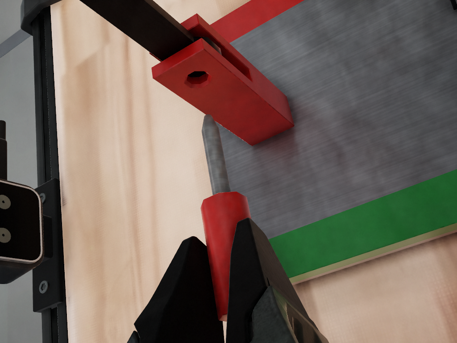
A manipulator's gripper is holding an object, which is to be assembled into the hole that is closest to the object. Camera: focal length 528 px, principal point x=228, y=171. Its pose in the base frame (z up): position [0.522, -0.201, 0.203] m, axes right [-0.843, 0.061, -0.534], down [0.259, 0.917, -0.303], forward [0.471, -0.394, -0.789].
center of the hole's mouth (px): x=198, y=79
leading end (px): x=207, y=115
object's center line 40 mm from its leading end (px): x=227, y=221
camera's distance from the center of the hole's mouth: 19.0 cm
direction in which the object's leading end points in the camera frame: [-0.17, -0.87, 0.46]
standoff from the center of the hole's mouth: 14.6 mm
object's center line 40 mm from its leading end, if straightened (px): x=227, y=222
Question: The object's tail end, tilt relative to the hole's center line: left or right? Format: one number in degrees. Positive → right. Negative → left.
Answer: 0
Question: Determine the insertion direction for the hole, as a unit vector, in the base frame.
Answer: [0.13, -0.99, 0.00]
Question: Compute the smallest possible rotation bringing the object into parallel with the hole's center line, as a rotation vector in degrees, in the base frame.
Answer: [0, 0, 0]
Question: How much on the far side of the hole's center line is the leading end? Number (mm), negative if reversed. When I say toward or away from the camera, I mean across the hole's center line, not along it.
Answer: 1.6
